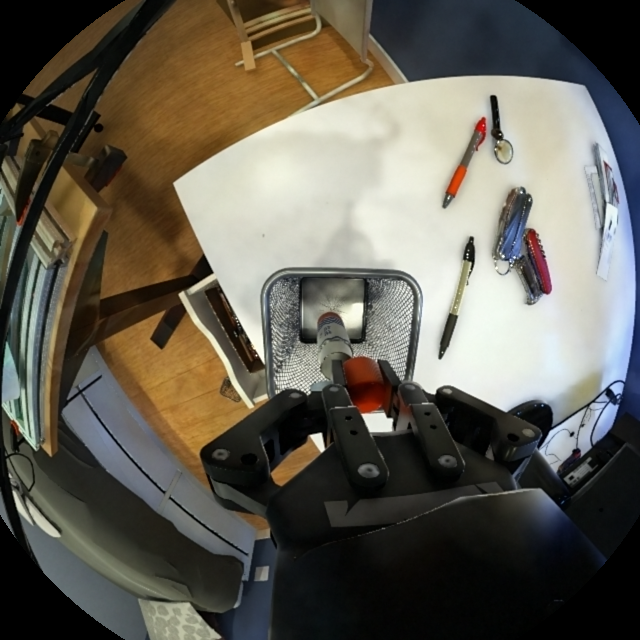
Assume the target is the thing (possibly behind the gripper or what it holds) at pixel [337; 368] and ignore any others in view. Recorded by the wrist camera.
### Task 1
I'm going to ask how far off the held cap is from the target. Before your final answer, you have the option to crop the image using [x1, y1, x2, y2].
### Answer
[300, 310, 410, 420]
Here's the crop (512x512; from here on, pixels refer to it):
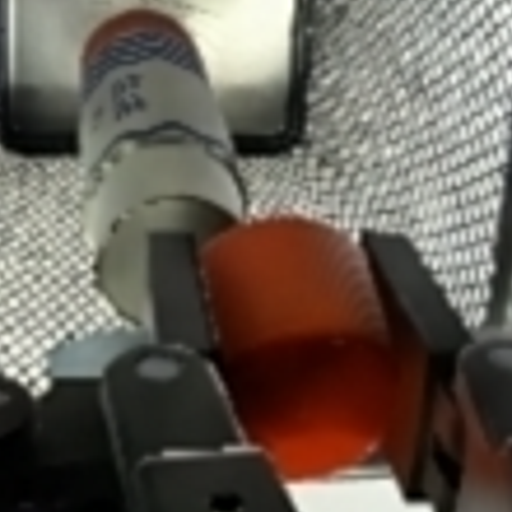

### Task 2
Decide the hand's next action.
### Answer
Swing the held cap's rear end 3° right and 10° towards the camera, pivoting on its leading end. Shift the held cap 13 mm left and 4 mm towards the camera. Then push it straight on.

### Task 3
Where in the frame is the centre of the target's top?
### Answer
[176, 269]

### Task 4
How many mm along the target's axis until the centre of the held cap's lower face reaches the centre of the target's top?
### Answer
7 mm

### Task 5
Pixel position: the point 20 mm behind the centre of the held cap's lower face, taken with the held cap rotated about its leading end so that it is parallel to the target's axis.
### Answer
[300, 368]

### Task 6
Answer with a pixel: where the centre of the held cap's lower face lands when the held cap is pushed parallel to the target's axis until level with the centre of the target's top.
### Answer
[269, 272]
